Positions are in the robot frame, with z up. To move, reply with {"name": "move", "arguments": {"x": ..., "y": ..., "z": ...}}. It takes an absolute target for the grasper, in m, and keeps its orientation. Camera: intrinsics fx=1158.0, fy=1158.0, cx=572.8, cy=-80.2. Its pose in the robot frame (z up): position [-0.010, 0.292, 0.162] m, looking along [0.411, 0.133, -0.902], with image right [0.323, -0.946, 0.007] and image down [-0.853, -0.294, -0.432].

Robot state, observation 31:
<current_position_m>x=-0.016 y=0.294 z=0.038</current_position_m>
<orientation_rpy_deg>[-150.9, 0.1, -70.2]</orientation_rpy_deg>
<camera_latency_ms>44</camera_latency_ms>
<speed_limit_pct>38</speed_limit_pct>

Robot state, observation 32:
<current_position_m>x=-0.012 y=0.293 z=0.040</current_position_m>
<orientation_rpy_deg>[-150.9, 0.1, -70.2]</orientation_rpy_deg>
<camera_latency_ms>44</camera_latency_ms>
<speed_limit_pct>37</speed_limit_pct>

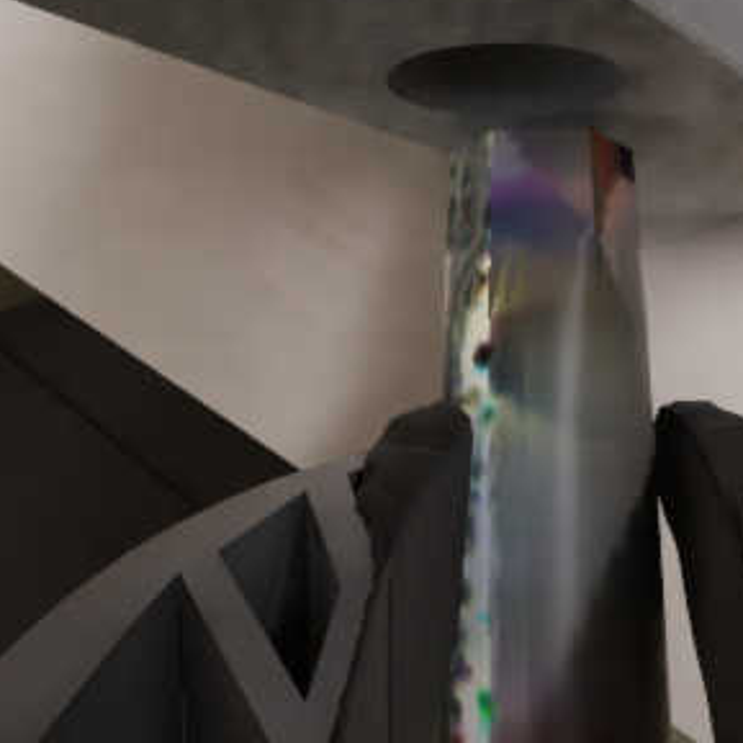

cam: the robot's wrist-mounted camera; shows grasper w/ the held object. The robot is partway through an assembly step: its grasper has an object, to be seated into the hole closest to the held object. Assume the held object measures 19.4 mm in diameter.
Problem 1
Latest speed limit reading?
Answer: 37%
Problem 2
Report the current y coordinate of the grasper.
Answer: 0.293
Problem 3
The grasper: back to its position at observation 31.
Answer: {"name": "move", "arguments": {"x": -0.016, "y": 0.294, "z": 0.038}}
